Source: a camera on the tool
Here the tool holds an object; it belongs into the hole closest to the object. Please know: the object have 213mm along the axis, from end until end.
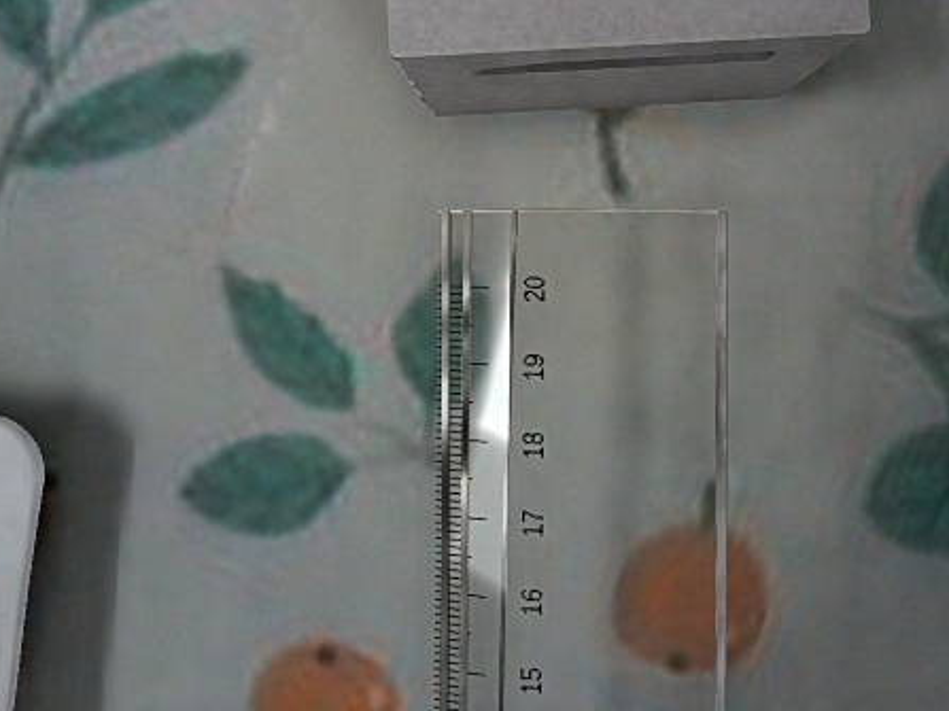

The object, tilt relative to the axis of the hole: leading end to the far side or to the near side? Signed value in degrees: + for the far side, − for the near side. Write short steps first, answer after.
Leading end at [580, 206]
50 mm back along its center line: [579, 600]
If it were straight, that would be at [604, 606]
The difference has a component of 6.2 px to the far side
At about 2.7 px/mm, that's 6.2 / 2.7 = 2.3 mm
Its rear end leans asin(2.3 / 50) = 3° that way, so its leading end points to the near side
Final answer: -3

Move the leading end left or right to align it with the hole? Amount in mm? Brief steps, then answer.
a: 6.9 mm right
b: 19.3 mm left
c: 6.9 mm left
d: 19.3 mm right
Leading end at [580, 206], hole at [623, 63]
Gap along the axis ≈ 19.8 mm
Pushed straight in, it lands at [571, 54]
Its miss has a component of 51.8 px left
Scale that way ≈ 7.51 px/mm
Offset = 51.8 / 7.51 = 6.9 mm
Final answer: a

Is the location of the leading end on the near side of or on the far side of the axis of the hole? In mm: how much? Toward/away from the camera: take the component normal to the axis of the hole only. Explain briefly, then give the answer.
Leading end at [580, 206], hole at [623, 63]
Gap along the axis ≈ 19.8 mm
Pushed straight in, it lands at [571, 54]
Its miss has a component of 12.1 px to the near side
Scale that way ≈ 1.57 px/mm
Offset = 12.1 / 1.57 = 7.7 mm
Final answer: near side, 7.7 mm

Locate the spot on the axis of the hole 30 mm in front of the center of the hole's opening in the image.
[637, 282]

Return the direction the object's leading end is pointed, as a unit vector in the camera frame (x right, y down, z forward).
[0.00, -1.00, 0.02]

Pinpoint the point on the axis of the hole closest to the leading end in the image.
[632, 207]
